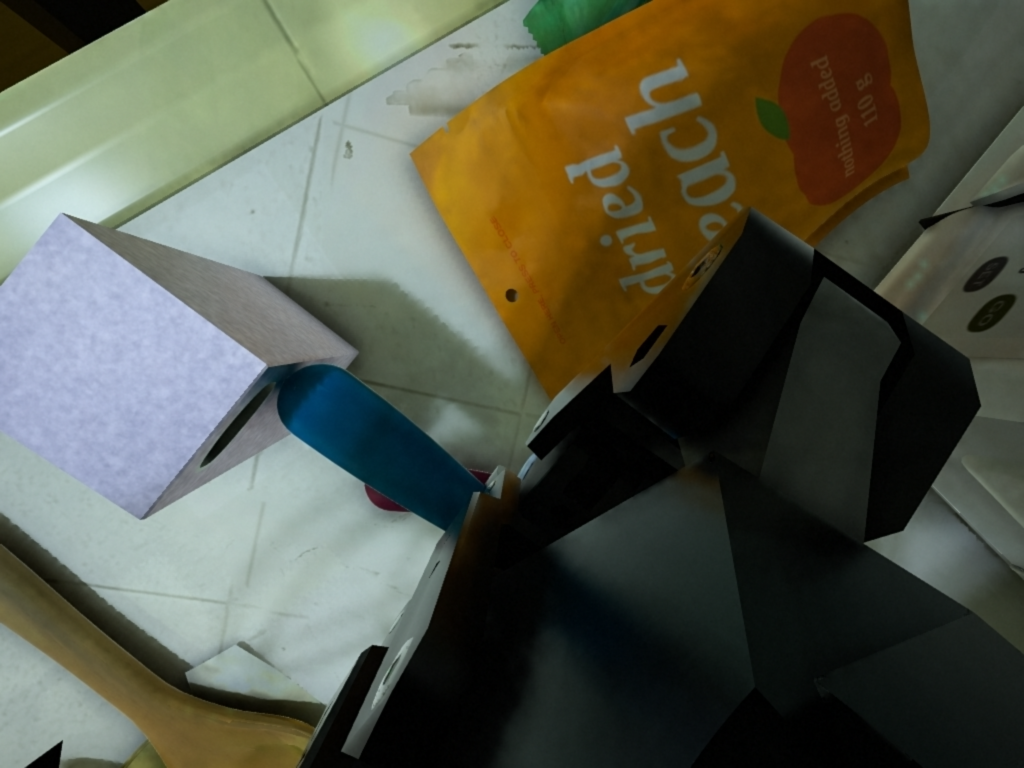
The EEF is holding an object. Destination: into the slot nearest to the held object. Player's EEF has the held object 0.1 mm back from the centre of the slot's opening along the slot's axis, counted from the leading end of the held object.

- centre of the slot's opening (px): (238, 424)
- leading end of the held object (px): (287, 379)
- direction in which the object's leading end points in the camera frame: [-0.76, -0.63, -0.18]
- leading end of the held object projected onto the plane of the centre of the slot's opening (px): (286, 378)
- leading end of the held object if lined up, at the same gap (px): (238, 424)
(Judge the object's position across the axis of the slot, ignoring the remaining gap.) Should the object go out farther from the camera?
No
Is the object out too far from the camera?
Yes
